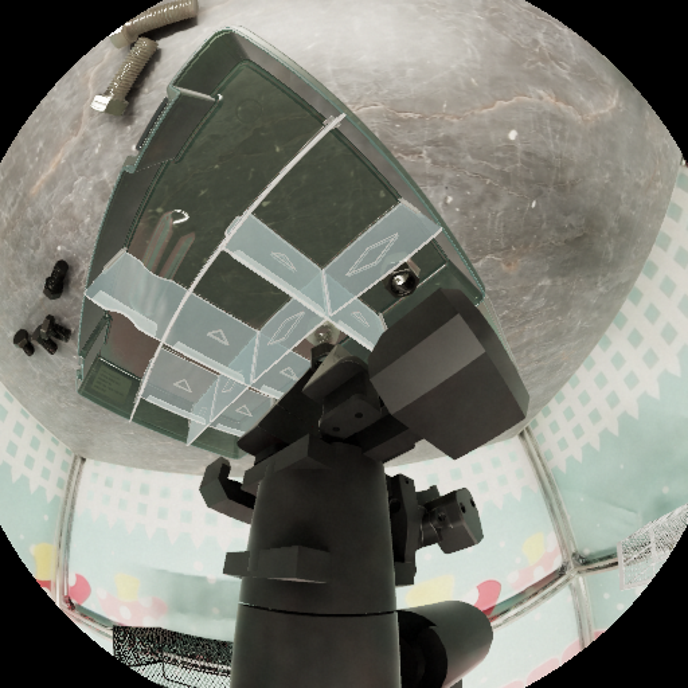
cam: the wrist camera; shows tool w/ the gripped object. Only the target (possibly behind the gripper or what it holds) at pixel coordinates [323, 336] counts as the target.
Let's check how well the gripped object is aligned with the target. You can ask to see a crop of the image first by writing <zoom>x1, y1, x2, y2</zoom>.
<zoom>240, 280, 380, 420</zoom>
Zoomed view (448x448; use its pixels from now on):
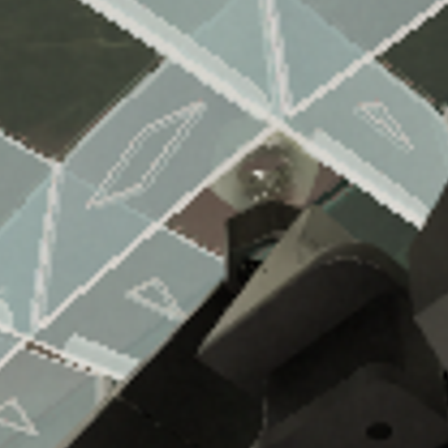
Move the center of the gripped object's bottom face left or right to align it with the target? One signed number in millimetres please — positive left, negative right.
0
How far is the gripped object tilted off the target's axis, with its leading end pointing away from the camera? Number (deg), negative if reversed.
3.1
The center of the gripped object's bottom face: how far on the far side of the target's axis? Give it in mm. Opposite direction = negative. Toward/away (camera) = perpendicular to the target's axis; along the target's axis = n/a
2
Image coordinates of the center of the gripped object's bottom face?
[270, 235]
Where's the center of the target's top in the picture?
[266, 181]
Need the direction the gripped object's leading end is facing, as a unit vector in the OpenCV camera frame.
[-0.14, -0.66, 0.74]
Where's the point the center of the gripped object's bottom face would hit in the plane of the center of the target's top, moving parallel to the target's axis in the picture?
[264, 188]
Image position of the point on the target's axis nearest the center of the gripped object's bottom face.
[271, 229]
